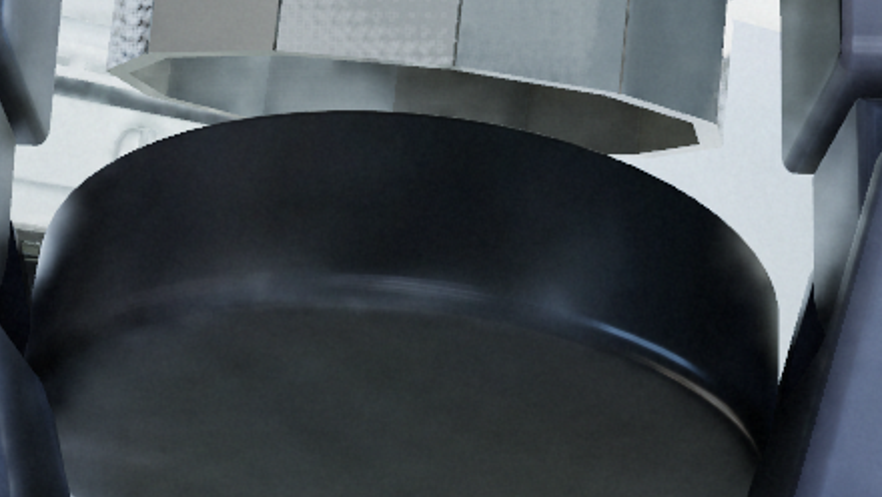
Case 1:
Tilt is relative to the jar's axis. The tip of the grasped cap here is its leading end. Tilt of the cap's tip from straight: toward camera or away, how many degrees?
Away, 23.8°

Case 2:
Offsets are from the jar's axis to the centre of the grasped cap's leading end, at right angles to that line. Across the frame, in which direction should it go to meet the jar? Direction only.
left

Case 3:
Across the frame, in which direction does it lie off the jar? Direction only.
right

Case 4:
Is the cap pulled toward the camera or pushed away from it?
pulled

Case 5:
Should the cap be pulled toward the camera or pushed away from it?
pushed

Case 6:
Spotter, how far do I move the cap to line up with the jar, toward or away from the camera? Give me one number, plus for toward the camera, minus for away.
-1.9 mm
